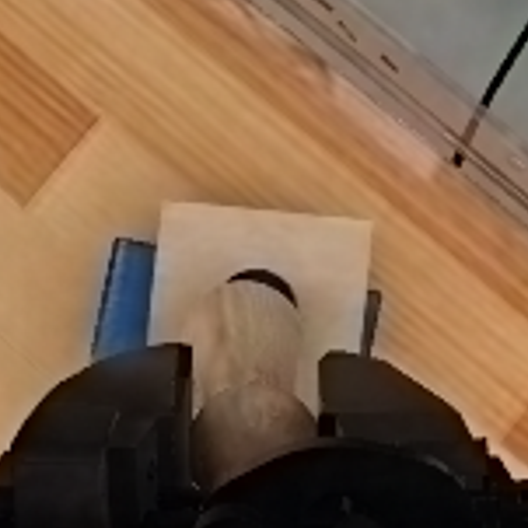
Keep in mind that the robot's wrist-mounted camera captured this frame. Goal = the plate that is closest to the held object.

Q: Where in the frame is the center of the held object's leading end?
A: [242, 338]
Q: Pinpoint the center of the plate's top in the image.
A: [257, 311]
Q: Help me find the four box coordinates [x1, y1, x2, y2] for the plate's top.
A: [139, 197, 374, 423]
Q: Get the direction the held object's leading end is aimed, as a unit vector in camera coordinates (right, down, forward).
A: [-0.07, -0.16, 0.99]
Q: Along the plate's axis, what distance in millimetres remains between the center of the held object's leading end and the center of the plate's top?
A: Can't tell exactly from nearly end-on: probably 6 to 26 mm. A look from the side would settle it.
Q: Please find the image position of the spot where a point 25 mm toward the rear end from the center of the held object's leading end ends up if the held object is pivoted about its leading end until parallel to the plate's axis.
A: [245, 348]
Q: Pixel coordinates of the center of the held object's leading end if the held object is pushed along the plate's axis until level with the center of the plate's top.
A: [241, 333]
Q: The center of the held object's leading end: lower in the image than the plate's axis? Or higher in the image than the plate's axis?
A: Lower
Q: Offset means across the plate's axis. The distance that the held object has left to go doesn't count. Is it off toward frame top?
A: No
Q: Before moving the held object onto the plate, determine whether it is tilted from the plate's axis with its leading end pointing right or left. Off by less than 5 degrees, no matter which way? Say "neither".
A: neither
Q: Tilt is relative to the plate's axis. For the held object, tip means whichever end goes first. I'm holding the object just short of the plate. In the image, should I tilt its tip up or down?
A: Down
